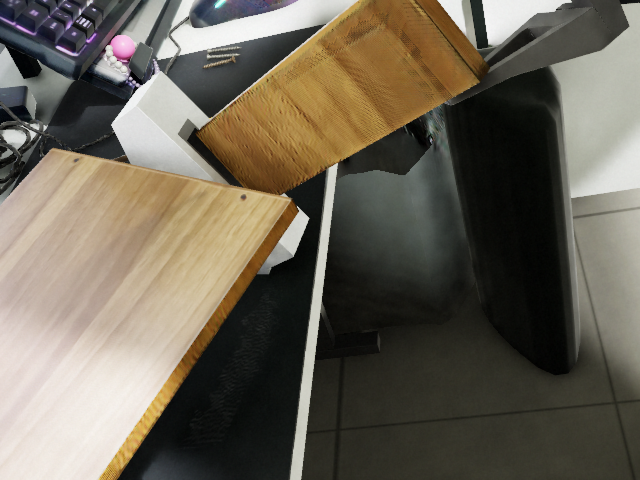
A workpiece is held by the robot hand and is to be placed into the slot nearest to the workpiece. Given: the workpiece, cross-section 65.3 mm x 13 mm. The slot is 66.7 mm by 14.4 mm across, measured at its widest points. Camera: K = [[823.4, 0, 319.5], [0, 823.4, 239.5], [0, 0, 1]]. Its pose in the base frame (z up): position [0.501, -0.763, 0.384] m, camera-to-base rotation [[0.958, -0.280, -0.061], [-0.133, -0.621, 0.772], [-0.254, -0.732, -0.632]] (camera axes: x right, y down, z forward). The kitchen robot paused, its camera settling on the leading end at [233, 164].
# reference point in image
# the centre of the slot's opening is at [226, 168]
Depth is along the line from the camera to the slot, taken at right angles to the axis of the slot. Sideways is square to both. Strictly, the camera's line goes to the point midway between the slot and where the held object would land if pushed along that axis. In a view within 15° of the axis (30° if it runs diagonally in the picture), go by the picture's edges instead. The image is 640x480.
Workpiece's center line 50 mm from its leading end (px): [272, 138]
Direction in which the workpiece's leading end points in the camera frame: [-0.56, 0.25, 0.79]
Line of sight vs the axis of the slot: 48.2°
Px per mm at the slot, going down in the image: 1.5
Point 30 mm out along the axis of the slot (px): [256, 150]
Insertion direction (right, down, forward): [-0.71, 0.33, 0.62]
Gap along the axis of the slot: 0.005 m
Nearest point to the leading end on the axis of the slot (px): [231, 165]
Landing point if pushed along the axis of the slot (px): [228, 167]

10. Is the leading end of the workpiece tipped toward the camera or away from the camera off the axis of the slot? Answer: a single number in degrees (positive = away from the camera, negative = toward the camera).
13.8

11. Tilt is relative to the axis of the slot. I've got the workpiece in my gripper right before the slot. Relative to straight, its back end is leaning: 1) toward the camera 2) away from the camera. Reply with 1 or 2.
1

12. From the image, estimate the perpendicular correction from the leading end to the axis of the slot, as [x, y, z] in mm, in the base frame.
[-1.3, -1.8, 0.9]

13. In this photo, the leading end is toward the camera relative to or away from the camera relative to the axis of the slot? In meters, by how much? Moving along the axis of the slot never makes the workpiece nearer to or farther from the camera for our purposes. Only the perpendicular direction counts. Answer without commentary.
Away, 0.002 m

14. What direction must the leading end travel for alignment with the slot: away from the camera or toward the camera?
Toward

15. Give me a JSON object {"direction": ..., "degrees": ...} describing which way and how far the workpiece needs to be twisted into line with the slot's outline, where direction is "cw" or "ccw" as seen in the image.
{"direction": "ccw", "degrees": 9.3}

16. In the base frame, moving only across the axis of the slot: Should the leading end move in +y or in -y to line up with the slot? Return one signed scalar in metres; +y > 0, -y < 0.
-0.002

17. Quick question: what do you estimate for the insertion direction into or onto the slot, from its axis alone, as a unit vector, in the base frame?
[-0.81, 0.37, -0.46]
